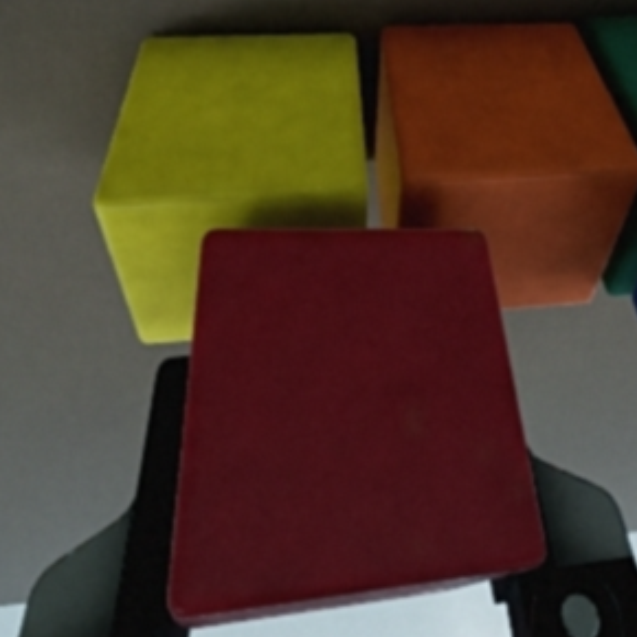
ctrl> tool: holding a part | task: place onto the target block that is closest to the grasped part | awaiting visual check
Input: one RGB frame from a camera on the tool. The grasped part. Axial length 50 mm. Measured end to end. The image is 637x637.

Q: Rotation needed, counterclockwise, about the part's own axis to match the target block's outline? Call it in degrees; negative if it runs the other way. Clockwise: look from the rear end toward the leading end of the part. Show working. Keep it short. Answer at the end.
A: Across its leading end, its midline runs from x=201, y=284 to x=450, y=279
Matched to the target block, that would run from x=203, y=291 to x=453, y=271
So it's rolled about 9° clockwise
Answer: 9

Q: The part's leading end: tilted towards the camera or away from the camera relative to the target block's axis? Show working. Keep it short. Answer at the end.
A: If it were straight, the part would be seen about 57° from end-on
It's seen about 68° from end-on
Its rear end leans 68 - 57 = 11° away from the camera, so its leading end points towards the camera
Answer: Towards

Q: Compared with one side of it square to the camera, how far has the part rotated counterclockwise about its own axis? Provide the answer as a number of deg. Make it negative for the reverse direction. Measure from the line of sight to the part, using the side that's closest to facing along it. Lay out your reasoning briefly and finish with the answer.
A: Across its leading end, its midline runs from x=201, y=284 to x=450, y=279
Square to the camera, that would run from x=203, y=292 to x=454, y=271
So it's rolled about 9° clockwise
Answer: -9

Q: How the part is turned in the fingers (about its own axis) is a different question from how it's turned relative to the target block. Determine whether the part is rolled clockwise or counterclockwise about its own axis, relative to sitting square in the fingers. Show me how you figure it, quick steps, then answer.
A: Across its leading end, its midline runs from x=201, y=284 to x=450, y=279
Square in the fingers, that would run from x=203, y=292 to x=454, y=270
So it's rolled about 10° clockwise
Answer: Clockwise

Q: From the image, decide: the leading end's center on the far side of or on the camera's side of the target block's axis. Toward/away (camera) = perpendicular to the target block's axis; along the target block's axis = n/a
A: Camera's side

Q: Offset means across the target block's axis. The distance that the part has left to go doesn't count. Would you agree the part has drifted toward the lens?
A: Yes
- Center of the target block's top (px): x=244, y=275
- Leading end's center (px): x=331, y=281
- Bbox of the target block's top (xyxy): [88, 190, 368, 347]
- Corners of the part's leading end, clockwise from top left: x=203, y=224, x=487, y=224, x=421, y=321, x=200, y=329
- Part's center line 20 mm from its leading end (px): x=335, y=390
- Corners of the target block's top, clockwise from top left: x=88, y=204, x=368, y=190, x=363, y=329, x=139, y=347
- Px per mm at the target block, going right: 5.0
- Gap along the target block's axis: 5.3 mm
